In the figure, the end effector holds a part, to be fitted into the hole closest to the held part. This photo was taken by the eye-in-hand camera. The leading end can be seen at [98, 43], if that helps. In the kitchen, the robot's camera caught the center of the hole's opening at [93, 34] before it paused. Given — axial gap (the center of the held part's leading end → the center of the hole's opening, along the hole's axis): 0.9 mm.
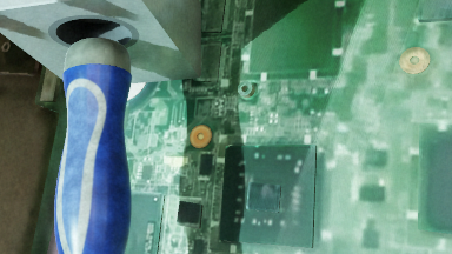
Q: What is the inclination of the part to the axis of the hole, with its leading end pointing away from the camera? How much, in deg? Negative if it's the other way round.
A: 0

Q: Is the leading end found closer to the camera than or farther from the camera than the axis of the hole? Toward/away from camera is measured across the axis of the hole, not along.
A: Farther

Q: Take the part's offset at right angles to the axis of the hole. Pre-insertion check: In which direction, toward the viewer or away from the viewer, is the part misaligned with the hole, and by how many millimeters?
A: Away from the viewer, 4.8 mm

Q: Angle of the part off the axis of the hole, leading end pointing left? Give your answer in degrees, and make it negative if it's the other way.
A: +1

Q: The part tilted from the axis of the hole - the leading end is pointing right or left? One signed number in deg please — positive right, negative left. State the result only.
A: -1

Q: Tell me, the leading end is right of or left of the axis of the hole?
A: Right

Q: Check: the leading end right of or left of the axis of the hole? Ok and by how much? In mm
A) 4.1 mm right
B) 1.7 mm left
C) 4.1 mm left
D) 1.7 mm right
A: D
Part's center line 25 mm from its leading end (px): [96, 113]
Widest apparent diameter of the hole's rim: 76 px
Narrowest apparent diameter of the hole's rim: 31 px
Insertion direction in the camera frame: [0.04, -0.95, 0.29]
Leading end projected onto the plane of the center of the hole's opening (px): [98, 40]
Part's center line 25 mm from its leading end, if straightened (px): [94, 113]
